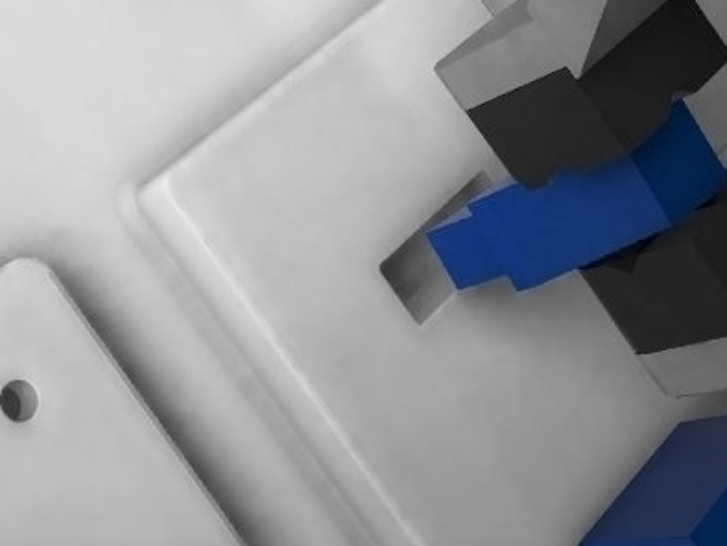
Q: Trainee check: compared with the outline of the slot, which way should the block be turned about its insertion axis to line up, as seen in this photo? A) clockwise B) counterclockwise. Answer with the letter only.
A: B

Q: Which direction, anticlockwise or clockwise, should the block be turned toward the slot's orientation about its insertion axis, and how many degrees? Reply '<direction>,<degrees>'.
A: anticlockwise,7

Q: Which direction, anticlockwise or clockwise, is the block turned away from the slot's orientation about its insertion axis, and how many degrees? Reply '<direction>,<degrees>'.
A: clockwise,7

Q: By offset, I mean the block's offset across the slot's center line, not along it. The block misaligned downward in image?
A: No

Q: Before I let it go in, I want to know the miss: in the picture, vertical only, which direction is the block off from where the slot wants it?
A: Up

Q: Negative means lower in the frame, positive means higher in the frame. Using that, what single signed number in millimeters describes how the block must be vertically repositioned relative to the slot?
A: -0.7 mm

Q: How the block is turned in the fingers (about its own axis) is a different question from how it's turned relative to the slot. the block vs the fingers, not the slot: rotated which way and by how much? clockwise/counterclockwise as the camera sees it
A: clockwise, 6°

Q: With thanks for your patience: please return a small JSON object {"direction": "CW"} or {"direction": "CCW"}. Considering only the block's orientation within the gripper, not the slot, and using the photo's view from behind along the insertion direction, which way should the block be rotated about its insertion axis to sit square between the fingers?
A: {"direction": "CCW"}

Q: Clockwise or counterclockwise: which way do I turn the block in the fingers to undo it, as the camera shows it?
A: counterclockwise

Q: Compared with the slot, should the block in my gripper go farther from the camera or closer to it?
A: It should go closer to the camera.

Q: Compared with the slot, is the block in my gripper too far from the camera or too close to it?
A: It's too far from the camera.

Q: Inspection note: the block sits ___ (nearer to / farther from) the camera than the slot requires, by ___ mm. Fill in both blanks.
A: Farther from, 1.4 mm
